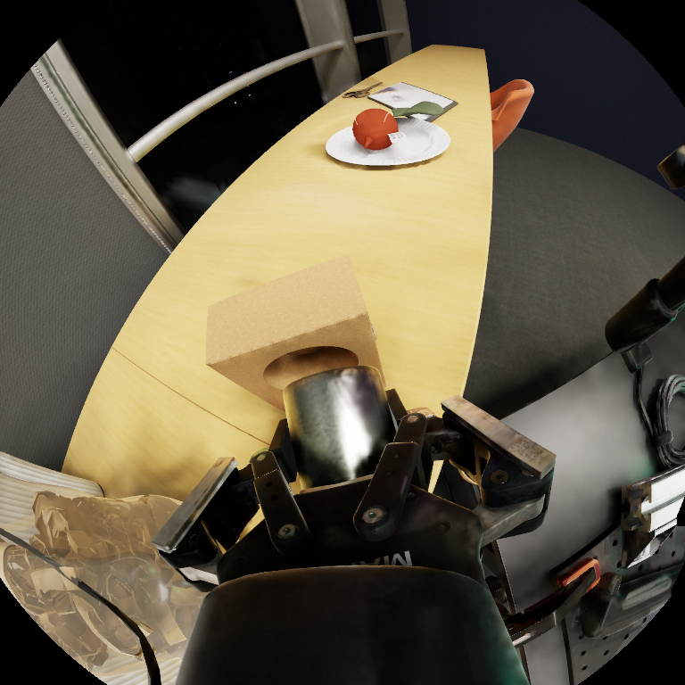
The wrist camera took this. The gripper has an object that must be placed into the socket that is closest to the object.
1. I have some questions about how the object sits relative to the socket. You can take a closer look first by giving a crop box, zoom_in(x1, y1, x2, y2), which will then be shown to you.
zoom_in(200, 250, 480, 530)
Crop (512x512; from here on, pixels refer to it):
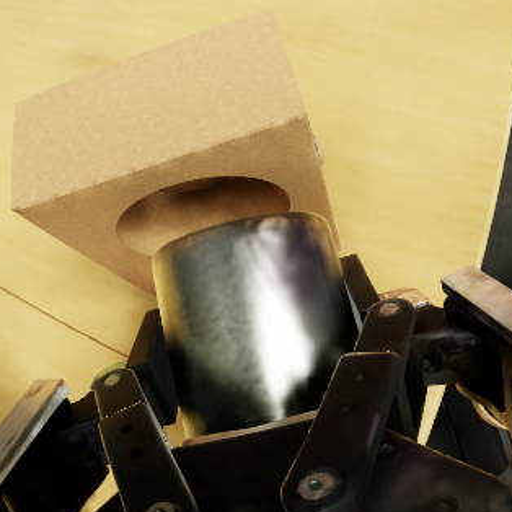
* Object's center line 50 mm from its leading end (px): (276, 393)
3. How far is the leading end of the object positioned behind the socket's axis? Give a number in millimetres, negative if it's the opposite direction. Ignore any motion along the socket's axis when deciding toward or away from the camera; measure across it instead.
-7
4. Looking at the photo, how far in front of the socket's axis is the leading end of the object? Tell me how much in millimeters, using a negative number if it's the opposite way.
7
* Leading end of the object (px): (238, 238)
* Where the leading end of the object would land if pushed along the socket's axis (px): (232, 207)
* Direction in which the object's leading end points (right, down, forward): [-0.23, -0.92, 0.31]
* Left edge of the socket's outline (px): (117, 239)
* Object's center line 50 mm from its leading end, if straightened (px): (275, 394)
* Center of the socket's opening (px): (204, 222)
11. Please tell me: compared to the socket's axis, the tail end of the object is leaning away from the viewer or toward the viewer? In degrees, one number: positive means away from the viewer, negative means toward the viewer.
10.6
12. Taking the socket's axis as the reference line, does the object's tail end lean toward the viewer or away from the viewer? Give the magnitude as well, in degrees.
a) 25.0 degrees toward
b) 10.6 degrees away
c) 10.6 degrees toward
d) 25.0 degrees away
b
